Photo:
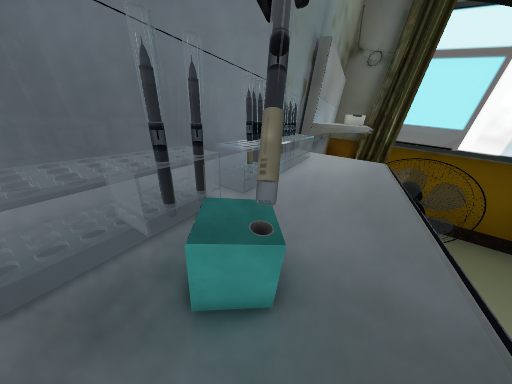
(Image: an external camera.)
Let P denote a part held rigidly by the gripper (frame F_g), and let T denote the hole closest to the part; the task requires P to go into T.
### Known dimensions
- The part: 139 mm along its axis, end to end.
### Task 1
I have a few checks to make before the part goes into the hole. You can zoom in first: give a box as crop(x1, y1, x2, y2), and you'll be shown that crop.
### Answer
crop(180, 120, 340, 280)
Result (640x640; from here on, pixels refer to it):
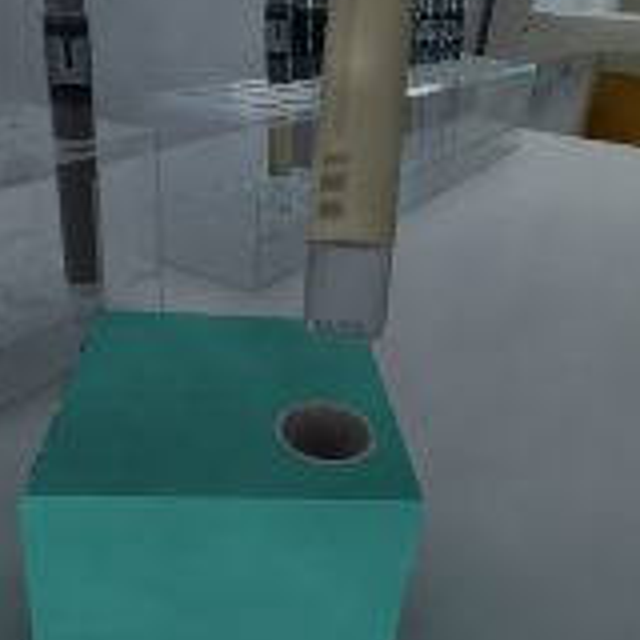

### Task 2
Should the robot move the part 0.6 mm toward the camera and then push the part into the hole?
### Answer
Not yet. Tilt the part's tail end 3 deg right and 29 deg toward the camera, pivoting on its leading end. Then make that move, and push it straight in.

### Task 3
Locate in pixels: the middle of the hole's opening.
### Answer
[326, 430]

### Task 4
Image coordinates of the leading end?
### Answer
[342, 342]

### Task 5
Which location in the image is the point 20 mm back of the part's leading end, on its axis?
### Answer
[357, 168]

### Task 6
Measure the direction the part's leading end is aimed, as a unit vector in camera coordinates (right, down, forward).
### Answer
[-0.09, 0.99, -0.07]

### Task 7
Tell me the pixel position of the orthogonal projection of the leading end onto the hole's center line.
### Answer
[338, 344]

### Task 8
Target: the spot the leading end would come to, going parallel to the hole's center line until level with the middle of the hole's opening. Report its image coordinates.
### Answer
[329, 427]
